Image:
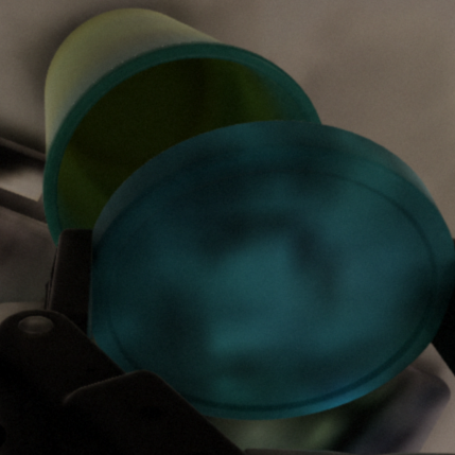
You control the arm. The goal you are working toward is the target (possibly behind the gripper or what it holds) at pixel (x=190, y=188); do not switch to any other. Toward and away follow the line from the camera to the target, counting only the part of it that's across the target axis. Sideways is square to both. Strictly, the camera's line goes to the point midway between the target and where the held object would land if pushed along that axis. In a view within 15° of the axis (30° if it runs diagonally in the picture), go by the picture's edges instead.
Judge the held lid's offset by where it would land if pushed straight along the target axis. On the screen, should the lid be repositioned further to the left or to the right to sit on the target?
It should be repositioned further to the left.

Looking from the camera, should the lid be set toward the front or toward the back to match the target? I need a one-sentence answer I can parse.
It should be set toward the front.

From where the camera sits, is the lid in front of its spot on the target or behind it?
behind

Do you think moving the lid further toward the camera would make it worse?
No

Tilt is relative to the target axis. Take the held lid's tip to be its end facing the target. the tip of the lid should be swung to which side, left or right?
left

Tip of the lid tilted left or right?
Right

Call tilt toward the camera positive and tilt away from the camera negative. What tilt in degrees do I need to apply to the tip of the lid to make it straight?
-4°

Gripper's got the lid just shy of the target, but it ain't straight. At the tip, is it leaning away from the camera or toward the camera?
Toward
